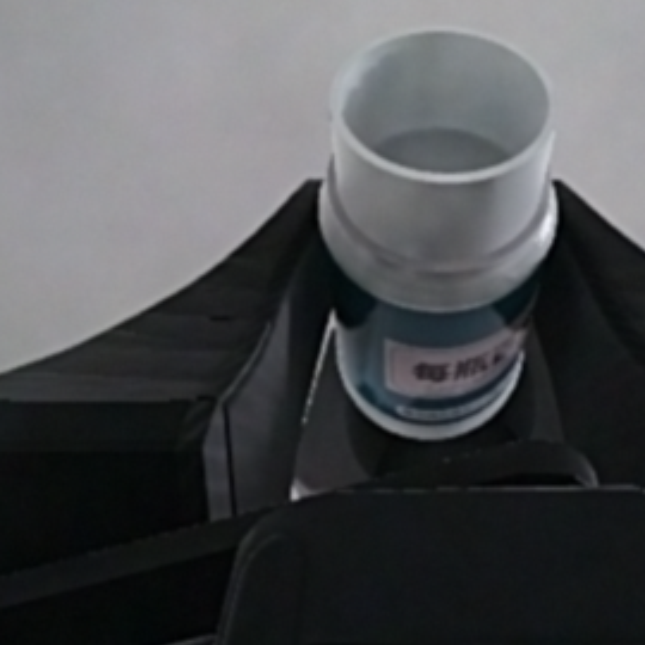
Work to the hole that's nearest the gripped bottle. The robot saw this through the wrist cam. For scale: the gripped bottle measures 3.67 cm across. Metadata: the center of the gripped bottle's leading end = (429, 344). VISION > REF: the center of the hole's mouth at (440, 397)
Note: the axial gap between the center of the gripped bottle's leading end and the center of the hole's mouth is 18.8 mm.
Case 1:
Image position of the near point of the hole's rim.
(455, 501)
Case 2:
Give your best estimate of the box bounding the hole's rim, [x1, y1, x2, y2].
[344, 316, 536, 503]
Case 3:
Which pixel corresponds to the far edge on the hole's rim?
(427, 317)
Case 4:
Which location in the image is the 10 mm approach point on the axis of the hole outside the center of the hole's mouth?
(435, 369)
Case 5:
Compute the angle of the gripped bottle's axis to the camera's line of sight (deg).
27 deg
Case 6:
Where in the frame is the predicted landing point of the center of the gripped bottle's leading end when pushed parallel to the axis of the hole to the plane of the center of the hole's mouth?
(438, 398)
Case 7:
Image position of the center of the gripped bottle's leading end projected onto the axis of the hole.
(431, 343)
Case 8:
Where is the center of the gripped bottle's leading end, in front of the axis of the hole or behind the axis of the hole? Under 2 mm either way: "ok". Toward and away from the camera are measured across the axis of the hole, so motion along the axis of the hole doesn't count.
ok
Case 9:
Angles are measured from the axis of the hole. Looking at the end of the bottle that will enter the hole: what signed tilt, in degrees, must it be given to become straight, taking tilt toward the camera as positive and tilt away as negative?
10°
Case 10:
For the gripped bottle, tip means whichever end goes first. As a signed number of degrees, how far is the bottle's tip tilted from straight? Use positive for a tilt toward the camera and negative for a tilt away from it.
-10°
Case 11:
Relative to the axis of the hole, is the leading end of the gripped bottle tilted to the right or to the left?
Left
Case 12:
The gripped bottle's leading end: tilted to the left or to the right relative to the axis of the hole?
Left
